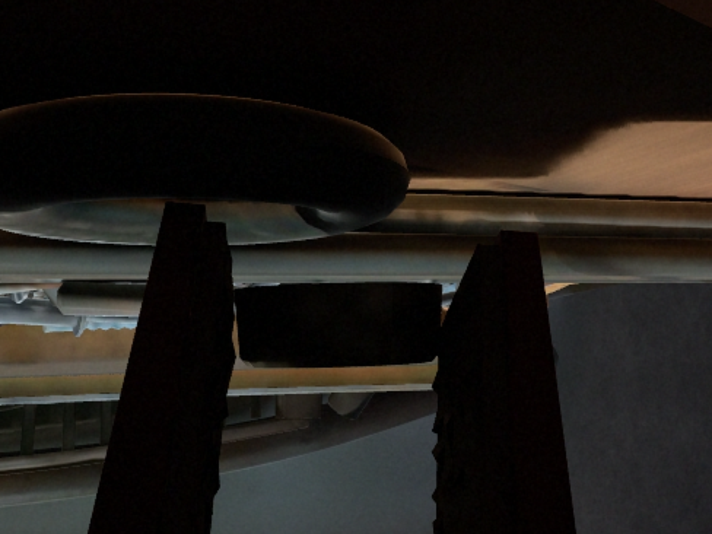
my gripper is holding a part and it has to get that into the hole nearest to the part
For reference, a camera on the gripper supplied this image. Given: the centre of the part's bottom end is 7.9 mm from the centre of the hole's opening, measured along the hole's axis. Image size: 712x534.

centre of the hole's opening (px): (184, 224)
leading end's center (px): (338, 287)
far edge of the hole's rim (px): (195, 241)
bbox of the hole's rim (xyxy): [30, 201, 329, 241]
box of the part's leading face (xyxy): [233, 281, 442, 292]
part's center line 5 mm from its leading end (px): (339, 333)
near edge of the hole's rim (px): (169, 200)
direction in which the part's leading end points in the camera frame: [-0.03, -1.00, 0.07]
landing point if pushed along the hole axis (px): (337, 217)
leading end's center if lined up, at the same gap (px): (184, 293)
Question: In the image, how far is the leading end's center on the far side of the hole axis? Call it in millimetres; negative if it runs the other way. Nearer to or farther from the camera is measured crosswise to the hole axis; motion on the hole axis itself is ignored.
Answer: -5
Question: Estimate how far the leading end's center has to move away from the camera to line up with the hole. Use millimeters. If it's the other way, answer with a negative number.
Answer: 5
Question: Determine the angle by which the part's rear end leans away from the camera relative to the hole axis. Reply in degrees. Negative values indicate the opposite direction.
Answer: 1.2
